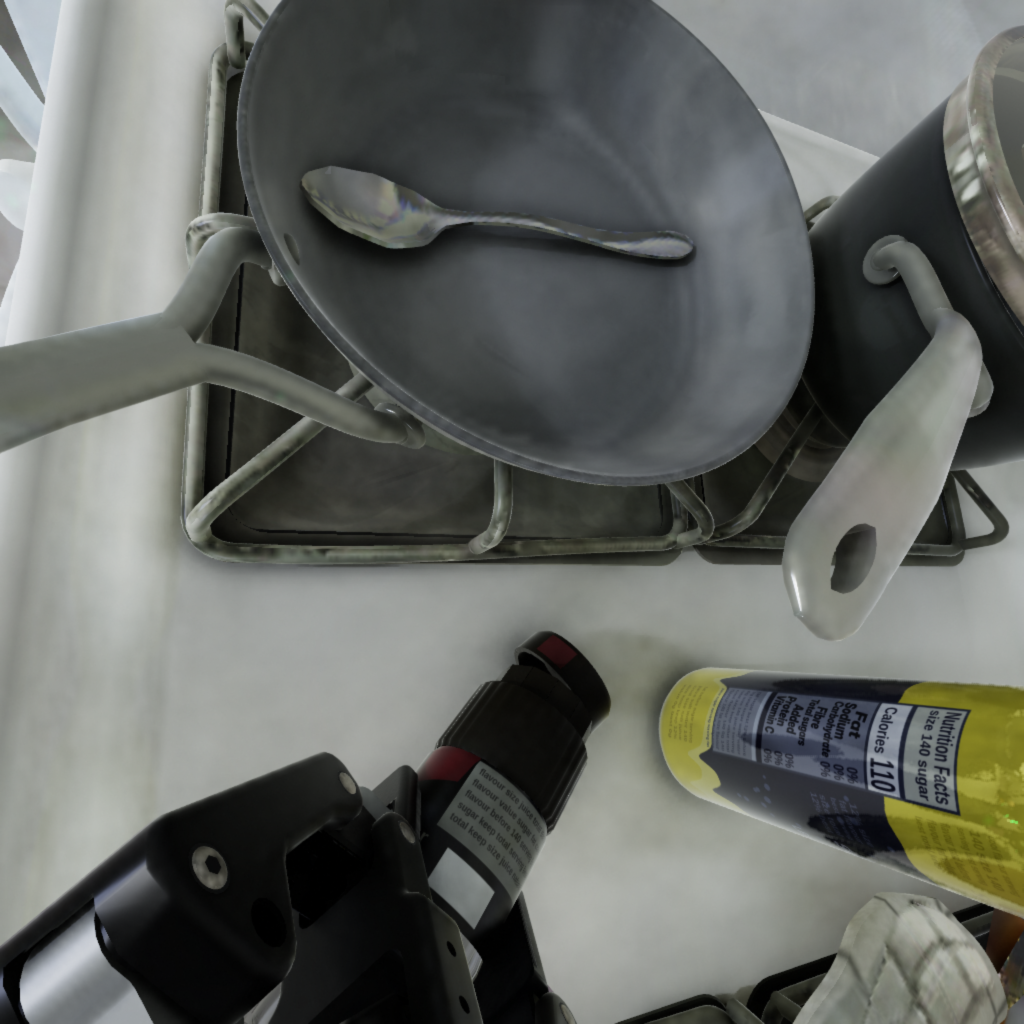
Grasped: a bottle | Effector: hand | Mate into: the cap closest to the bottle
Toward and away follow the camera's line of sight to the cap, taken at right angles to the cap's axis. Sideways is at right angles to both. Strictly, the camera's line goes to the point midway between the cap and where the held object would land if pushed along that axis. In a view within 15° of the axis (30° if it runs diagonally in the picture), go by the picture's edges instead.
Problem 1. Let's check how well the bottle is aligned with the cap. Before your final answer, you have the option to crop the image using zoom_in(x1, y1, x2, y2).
zoom_in(390, 500, 760, 870)
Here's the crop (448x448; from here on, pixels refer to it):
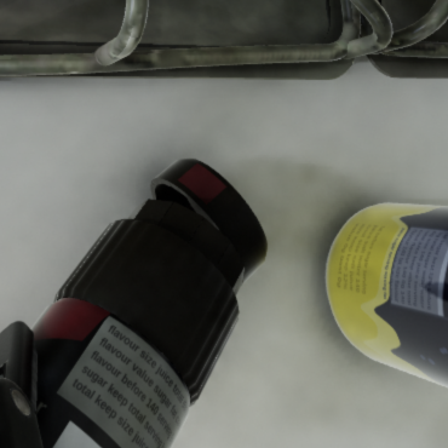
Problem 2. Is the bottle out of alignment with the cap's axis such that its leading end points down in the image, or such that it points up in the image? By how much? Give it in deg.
13 deg up
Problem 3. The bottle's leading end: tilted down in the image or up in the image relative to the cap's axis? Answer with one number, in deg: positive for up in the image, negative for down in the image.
13
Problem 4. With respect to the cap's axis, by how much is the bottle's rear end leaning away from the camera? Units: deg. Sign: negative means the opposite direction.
-13
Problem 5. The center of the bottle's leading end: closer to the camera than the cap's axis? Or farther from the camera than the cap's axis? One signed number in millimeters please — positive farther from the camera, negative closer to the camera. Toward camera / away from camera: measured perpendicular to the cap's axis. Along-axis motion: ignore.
-19.7
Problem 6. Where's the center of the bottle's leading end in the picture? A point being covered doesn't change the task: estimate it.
(187, 245)
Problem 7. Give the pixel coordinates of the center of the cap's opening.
(194, 232)
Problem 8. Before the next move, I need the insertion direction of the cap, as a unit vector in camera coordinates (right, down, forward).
[0.75, -0.52, 0.42]
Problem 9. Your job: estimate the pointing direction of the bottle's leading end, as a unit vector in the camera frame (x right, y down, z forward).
[0.52, -0.55, 0.65]
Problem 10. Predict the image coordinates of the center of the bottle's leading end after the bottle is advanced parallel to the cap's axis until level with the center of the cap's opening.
(212, 222)
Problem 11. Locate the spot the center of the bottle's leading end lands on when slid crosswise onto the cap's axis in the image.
(171, 253)
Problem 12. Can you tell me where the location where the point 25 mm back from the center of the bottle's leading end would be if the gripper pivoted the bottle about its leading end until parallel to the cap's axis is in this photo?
(119, 307)
